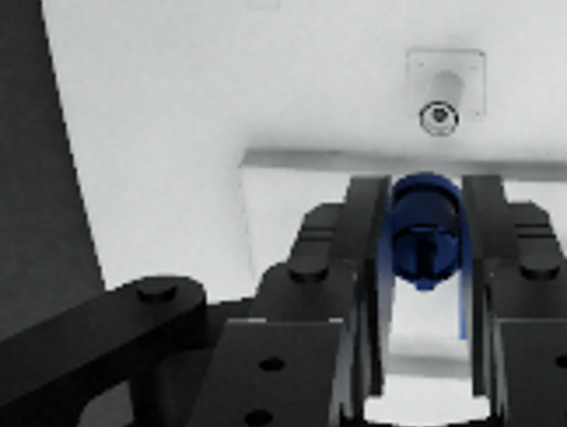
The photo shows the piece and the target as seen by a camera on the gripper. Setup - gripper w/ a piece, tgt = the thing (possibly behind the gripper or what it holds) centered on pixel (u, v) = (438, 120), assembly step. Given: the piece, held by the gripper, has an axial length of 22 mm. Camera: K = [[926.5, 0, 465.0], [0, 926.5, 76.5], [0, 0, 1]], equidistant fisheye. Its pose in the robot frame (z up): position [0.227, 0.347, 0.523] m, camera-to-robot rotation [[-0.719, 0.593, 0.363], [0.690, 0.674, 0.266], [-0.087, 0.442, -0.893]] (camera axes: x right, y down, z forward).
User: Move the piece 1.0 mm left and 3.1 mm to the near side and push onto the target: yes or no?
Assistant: No. That move goes the wrong way. Swing the piece's rear end 7° left, pivoting on its leading end. Shift the piece 1.0 mm left and 3.1 mm to the far side. Then slide it straight on.
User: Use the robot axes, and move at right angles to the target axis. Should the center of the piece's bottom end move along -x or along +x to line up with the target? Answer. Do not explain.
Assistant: +x
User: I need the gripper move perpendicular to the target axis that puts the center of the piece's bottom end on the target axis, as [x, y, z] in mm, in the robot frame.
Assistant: [3.1, 1.0, 0.0]
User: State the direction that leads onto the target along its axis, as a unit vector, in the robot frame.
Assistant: [0.00, 0.00, -1.00]
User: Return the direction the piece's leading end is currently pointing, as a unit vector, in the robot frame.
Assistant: [0.07, -0.10, -0.99]
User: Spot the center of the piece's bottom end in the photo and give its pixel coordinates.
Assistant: [424, 203]
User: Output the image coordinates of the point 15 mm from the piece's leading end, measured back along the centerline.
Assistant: [424, 257]
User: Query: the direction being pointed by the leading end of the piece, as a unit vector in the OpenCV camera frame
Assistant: [-0.03, -0.47, 0.88]
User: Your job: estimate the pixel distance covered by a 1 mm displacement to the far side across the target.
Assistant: 4.1
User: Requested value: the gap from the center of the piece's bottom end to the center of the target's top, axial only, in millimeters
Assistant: 36.0 mm
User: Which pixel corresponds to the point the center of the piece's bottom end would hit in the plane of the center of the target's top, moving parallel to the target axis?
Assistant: [445, 108]
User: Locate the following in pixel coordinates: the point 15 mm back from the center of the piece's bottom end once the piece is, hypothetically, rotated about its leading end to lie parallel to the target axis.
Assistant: [413, 254]
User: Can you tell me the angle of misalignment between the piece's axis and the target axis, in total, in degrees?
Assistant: 7°
